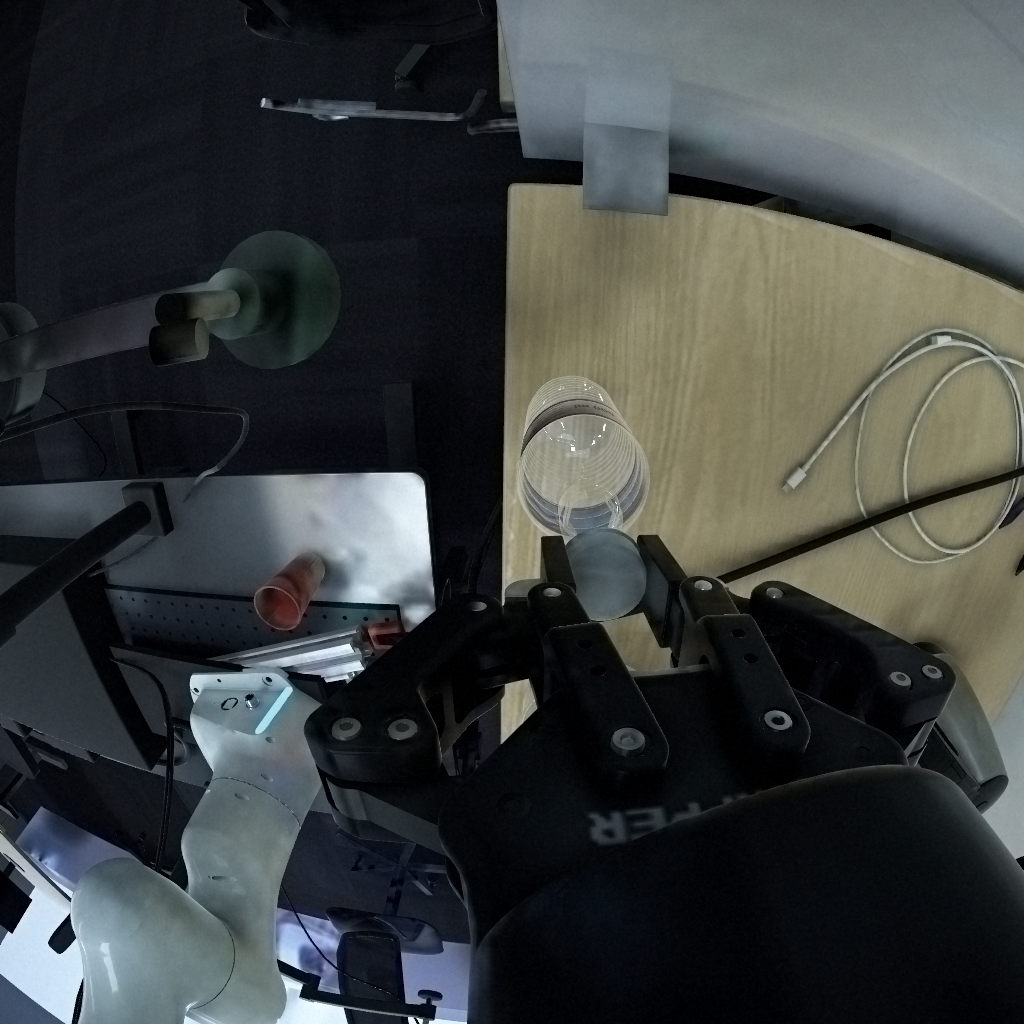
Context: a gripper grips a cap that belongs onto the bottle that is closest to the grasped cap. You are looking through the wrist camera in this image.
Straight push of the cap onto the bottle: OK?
Not yet. Swing the cap's tail end 4.8 degrees left and 2.7 degrees to the far side, pivoting on its leading end. Then push it straight on.
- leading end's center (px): (599, 568)
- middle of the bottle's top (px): (591, 522)
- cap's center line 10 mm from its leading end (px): (605, 582)
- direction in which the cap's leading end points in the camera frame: [-0.01, -0.34, 0.94]
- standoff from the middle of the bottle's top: 36 mm
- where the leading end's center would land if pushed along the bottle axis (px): (591, 523)
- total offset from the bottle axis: 0 mm
